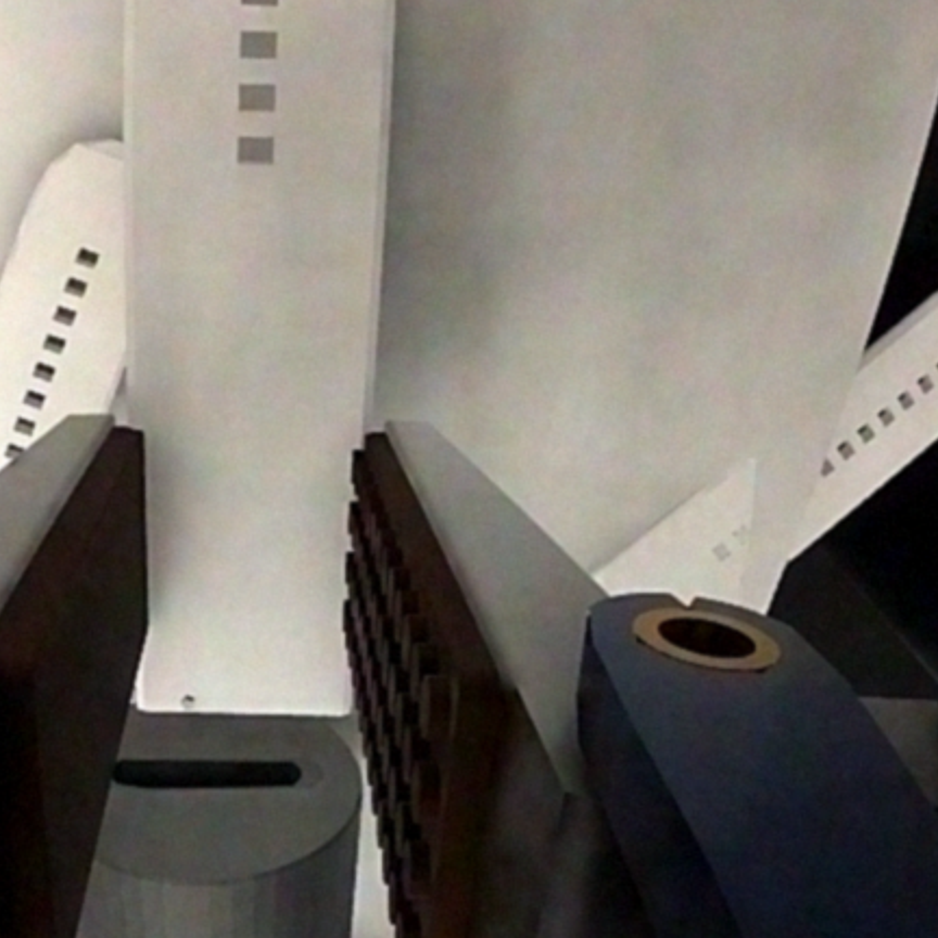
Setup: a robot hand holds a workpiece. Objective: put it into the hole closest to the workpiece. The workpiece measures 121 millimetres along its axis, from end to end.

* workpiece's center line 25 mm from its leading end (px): [248, 480]
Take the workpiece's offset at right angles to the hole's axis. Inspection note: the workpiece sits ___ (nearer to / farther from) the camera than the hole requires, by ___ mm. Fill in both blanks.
Nearer to, 9.9 mm
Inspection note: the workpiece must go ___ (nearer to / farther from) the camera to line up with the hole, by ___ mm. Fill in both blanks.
Farther from, 9.9 mm
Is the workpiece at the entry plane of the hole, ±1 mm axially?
no
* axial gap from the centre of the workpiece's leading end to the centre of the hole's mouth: 15.8 mm
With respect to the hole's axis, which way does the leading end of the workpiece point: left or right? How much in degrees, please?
left, 1°
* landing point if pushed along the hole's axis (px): [243, 827]
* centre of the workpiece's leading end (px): [243, 709]
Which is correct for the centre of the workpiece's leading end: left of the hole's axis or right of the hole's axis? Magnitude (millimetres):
right, 4.3 mm
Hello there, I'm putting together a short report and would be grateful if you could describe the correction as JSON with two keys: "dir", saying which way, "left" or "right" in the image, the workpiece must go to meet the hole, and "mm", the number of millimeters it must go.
{"dir": "left", "mm": 4.3}
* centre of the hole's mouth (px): [205, 774]
